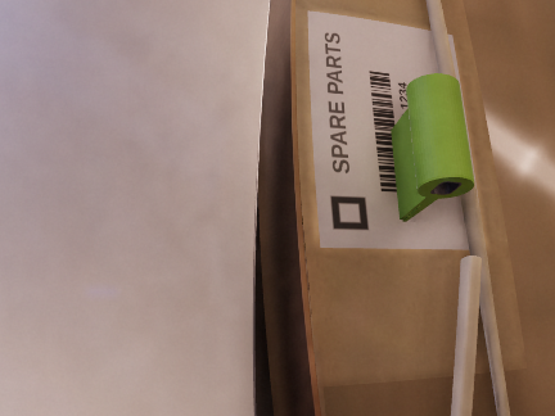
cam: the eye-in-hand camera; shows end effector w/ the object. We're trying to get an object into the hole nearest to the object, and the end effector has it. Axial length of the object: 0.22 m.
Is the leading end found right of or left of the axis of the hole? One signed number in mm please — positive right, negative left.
4
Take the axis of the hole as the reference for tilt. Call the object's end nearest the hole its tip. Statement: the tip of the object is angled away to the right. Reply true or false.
true
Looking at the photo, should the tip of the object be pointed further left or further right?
It should be pointed further left.
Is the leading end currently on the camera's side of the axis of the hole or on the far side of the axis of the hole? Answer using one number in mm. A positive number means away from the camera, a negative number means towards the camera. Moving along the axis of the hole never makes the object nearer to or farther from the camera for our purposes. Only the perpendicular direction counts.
3
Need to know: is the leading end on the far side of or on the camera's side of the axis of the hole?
Far side
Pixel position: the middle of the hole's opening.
(446, 188)
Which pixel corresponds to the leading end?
(471, 257)
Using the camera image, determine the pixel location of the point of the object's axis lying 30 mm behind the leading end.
(463, 387)
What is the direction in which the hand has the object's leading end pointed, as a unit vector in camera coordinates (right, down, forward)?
[0.07, -0.96, 0.26]
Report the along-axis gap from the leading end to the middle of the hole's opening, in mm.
17 mm
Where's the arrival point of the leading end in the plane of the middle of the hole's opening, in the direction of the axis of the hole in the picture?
(462, 190)
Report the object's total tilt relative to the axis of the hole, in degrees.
10 degrees
